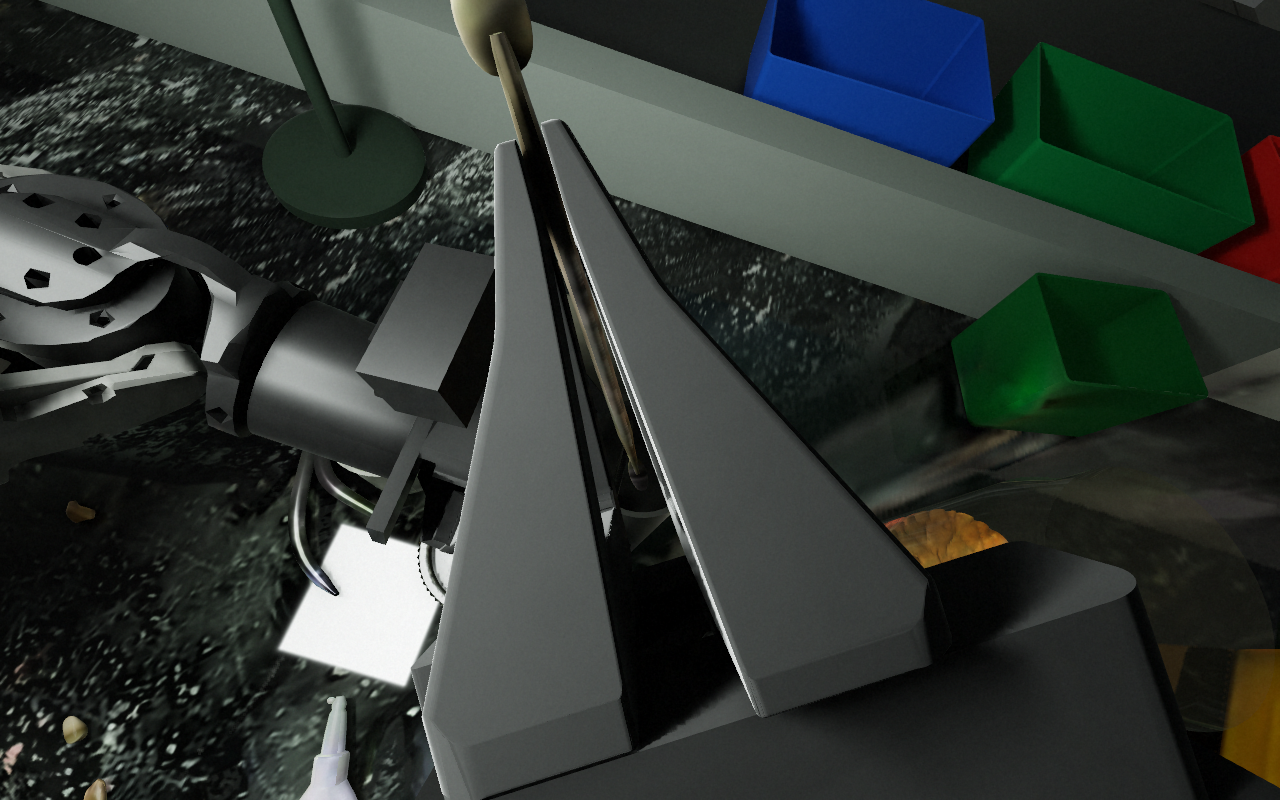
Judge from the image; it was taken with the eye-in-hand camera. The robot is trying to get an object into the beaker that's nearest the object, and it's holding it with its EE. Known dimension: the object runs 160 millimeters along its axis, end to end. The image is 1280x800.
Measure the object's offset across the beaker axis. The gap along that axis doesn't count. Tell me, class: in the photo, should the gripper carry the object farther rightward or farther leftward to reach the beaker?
It should carry it farther leftward.
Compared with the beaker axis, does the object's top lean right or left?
left
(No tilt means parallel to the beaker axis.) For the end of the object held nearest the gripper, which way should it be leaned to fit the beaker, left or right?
right
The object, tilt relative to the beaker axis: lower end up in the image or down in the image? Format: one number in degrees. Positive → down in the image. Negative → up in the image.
9.6
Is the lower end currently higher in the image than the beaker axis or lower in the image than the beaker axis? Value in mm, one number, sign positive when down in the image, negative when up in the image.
13
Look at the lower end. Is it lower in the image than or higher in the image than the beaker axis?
lower
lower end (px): (643, 490)
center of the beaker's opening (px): (641, 456)
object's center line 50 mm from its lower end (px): (621, 422)
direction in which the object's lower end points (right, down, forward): [0.13, 0.53, 0.84]
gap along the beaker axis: 0 mm
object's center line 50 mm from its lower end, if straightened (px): (673, 450)
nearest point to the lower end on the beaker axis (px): (641, 455)
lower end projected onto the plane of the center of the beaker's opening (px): (643, 491)
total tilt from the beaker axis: 19.6°
